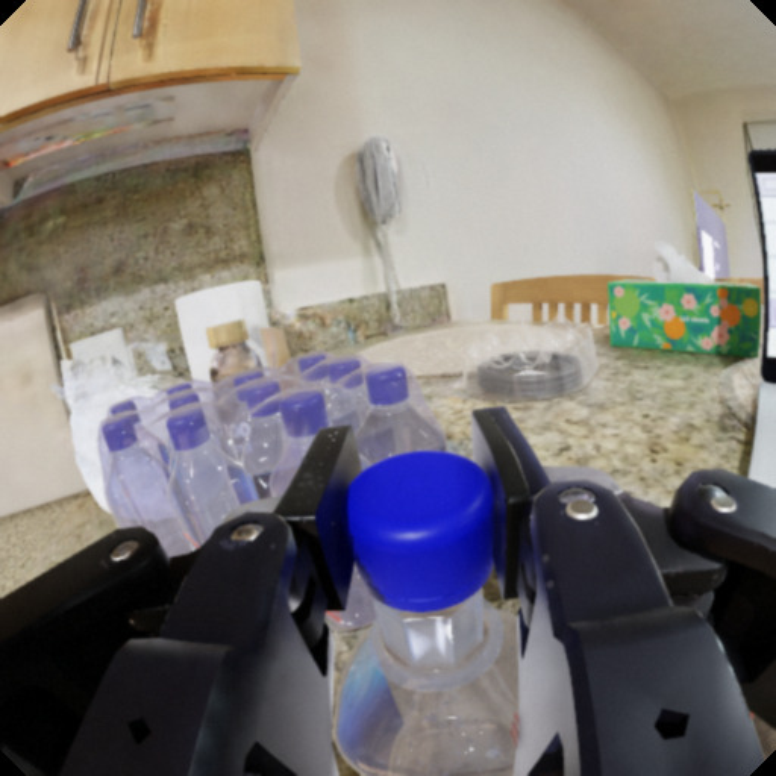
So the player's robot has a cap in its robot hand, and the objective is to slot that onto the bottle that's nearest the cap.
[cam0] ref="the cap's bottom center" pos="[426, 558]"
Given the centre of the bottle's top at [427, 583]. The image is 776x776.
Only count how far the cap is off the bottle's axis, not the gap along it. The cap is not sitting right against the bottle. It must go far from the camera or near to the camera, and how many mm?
Near to the camera, by 4.9 mm.
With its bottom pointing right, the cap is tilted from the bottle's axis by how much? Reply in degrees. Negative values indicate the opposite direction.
1
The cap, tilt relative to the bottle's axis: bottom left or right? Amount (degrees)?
Right, 1 degree
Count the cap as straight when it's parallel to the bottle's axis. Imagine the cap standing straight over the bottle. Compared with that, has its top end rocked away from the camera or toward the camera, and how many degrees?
Toward the camera, 3 degrees.
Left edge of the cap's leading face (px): [359, 567]
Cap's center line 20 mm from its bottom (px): [414, 485]
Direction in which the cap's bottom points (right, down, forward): [0.17, 0.93, 0.33]
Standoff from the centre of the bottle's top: 2.8 mm
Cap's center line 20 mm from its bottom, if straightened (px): [415, 482]
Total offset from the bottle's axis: 4.9 mm
